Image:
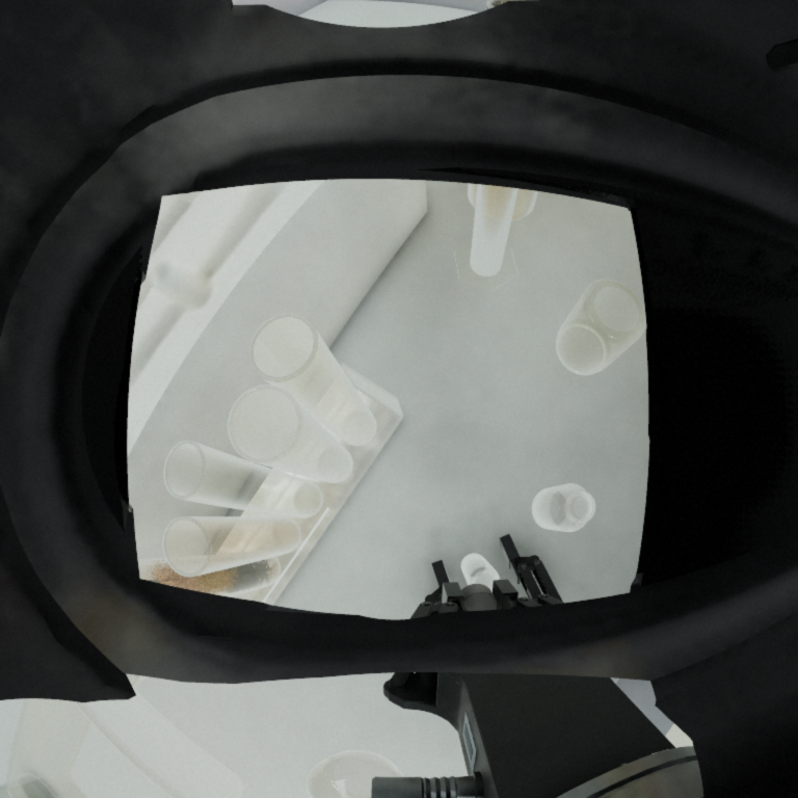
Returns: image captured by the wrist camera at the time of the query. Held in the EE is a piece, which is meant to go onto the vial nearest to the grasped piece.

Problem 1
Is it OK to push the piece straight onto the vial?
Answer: Not yet. Swing the piece's back end 6 degrees left and 13 degrees toward the top of the picture, pivoting on its leading end. Shift the piece 10 mm right and 2 mm toward the top of the picture. Then push it straight on.
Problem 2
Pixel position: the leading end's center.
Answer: (474, 600)
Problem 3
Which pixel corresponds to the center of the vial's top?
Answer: (486, 585)
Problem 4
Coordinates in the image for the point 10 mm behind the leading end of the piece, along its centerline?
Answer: (477, 608)
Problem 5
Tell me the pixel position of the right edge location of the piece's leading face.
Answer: (492, 598)
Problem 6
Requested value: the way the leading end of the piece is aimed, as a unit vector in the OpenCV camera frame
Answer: [-0.01, 0.05, 1.00]
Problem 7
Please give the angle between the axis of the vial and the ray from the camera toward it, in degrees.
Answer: 14 degrees
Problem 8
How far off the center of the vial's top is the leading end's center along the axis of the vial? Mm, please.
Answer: Can't tell exactly when looking along the axis: roughly 17 to 42 mm. A look from the side would settle it.
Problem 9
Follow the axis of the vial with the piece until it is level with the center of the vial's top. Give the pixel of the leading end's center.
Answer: (469, 589)
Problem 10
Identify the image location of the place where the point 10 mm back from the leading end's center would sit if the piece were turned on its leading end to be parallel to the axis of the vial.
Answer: (475, 604)
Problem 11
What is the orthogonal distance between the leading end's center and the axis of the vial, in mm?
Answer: 10 mm
